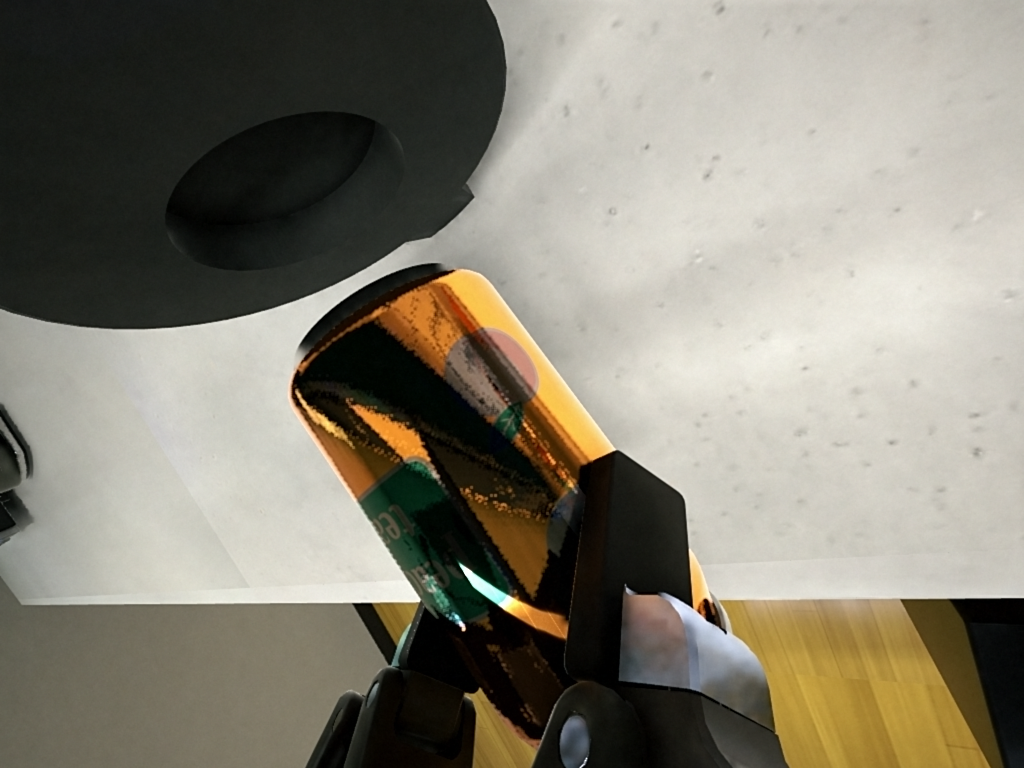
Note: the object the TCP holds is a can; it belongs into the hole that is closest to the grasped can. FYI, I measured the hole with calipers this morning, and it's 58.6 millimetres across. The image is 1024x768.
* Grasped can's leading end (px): (384, 325)
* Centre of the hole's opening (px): (303, 205)
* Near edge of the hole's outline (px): (252, 126)
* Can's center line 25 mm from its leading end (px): (438, 402)
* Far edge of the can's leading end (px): (400, 349)
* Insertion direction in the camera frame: [-0.52, -0.85, -0.08]
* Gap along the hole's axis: 36.0 mm
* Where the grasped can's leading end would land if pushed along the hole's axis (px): (307, 204)

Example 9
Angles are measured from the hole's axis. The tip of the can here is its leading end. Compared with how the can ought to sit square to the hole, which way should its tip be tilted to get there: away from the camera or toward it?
Toward it

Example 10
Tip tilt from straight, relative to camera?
10° away from the camera.

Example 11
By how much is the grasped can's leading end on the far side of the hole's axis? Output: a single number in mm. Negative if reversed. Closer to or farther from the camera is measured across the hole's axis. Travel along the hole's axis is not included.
0.1
